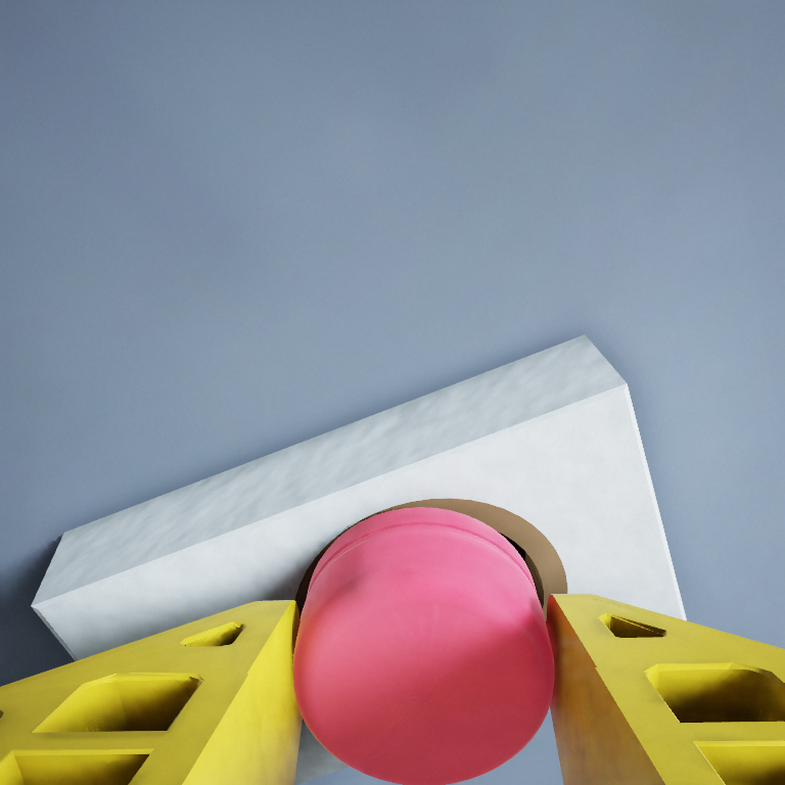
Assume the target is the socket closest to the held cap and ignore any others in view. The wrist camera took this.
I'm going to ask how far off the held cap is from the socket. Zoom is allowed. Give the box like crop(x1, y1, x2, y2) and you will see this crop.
crop(270, 310, 680, 720)
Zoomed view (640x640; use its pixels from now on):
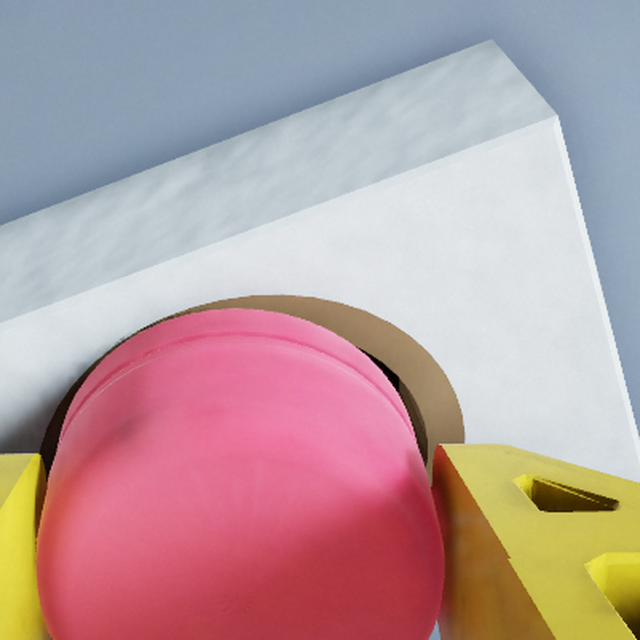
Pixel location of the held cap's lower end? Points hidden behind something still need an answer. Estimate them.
[236, 465]
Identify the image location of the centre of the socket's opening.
[254, 474]
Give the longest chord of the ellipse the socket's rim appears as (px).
355 px
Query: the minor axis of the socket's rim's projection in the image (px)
268 px
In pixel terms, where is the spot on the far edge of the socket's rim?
[278, 597]
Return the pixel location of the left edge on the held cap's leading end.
[62, 490]
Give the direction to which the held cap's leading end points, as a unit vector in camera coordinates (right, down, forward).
[0.02, -0.34, 0.94]
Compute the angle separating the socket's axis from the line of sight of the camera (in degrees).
44 deg
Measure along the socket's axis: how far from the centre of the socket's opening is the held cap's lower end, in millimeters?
2.8 mm
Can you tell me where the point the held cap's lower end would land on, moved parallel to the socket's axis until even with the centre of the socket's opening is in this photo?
[232, 443]
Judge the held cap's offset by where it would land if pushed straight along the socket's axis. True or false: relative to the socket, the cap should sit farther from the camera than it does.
True
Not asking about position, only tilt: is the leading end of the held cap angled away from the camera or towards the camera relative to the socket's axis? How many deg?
away, 8 deg
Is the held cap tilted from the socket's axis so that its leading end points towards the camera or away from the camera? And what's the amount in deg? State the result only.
away, 8 deg
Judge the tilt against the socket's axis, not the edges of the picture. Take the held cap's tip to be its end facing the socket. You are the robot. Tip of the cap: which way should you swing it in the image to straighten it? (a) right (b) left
b
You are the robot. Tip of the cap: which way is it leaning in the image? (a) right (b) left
a
